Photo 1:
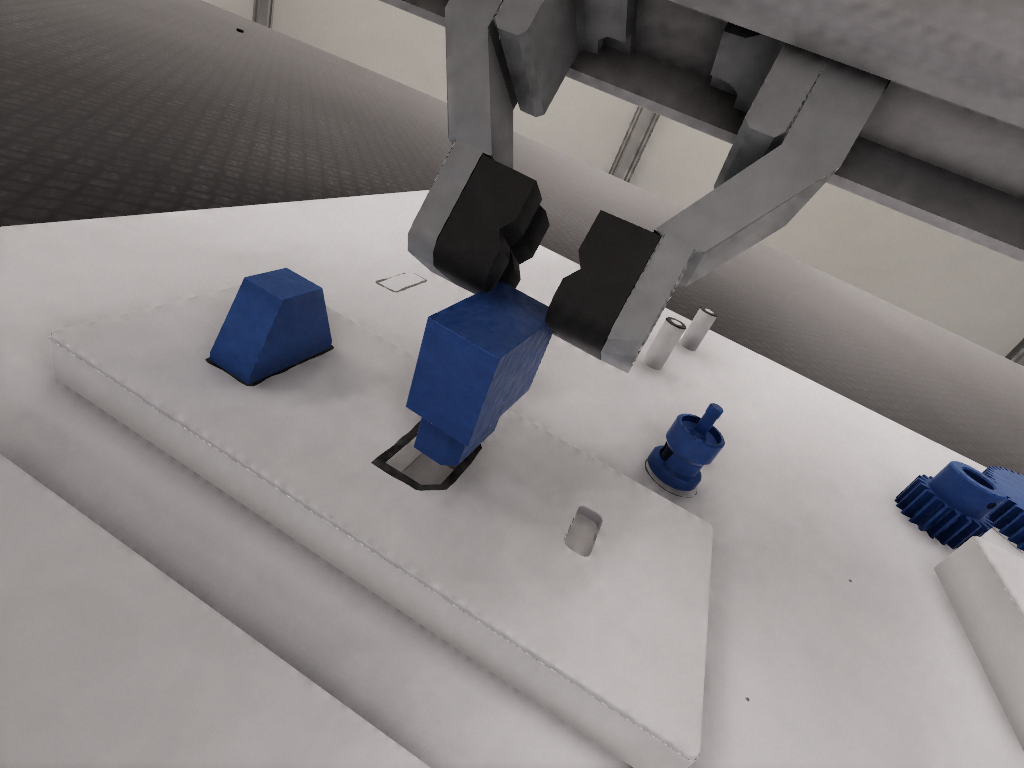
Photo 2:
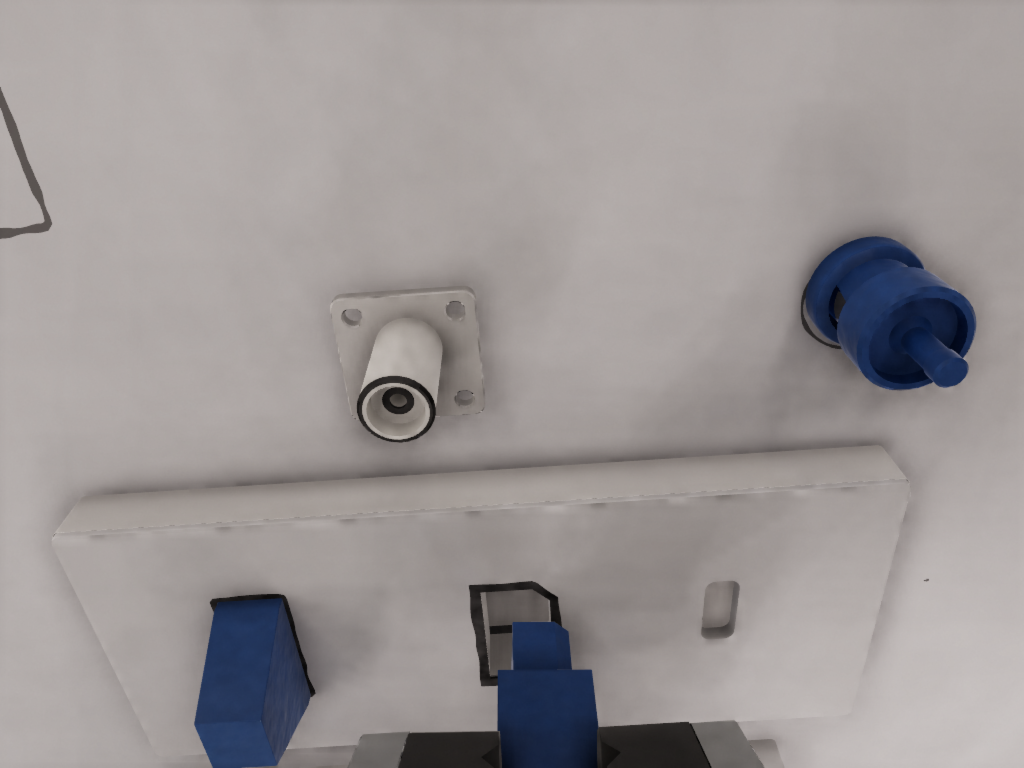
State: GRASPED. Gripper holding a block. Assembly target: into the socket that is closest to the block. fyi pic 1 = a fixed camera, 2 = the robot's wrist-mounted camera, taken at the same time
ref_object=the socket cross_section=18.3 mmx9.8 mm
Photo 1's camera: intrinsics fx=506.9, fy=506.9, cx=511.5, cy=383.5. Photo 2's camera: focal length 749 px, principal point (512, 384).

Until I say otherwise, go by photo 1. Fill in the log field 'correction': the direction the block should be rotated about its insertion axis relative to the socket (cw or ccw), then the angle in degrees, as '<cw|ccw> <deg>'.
ccw 4
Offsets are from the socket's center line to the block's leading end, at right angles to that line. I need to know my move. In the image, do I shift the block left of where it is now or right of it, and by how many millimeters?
Left of it, 2.8 mm
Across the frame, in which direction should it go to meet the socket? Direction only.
left
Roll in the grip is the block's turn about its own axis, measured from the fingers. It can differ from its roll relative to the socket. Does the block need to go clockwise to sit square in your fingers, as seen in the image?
No
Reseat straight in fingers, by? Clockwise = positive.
-3°
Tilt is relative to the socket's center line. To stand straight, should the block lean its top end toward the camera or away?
away
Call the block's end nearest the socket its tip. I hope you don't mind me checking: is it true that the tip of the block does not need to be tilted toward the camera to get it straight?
No
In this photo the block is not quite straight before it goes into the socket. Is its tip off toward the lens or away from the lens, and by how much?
Away from the lens, 4°
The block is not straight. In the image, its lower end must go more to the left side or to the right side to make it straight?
left
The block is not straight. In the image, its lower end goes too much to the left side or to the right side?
right
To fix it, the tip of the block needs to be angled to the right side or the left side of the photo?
It needs to be angled to the left side.
